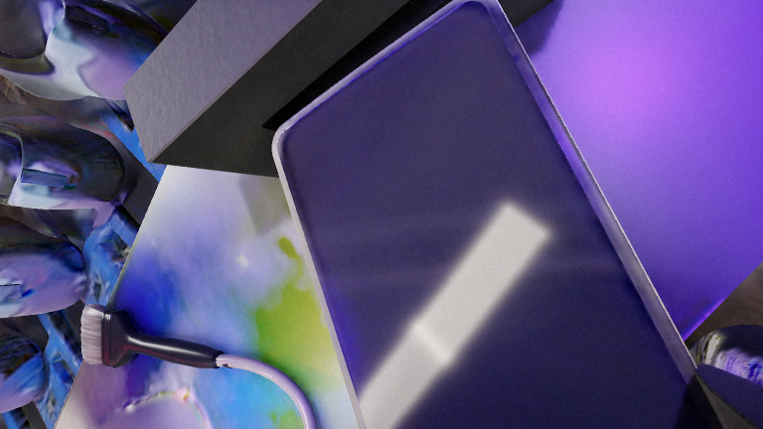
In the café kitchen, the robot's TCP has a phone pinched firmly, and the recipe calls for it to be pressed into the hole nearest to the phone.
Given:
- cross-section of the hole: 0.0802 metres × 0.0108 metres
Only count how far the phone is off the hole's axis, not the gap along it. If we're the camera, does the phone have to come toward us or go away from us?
toward us
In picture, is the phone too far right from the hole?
No
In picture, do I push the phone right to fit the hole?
Yes
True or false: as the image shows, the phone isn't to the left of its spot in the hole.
False
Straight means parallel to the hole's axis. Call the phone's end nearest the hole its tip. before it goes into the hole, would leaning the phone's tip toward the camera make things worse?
no
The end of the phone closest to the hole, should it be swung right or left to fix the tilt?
It should be swung left.
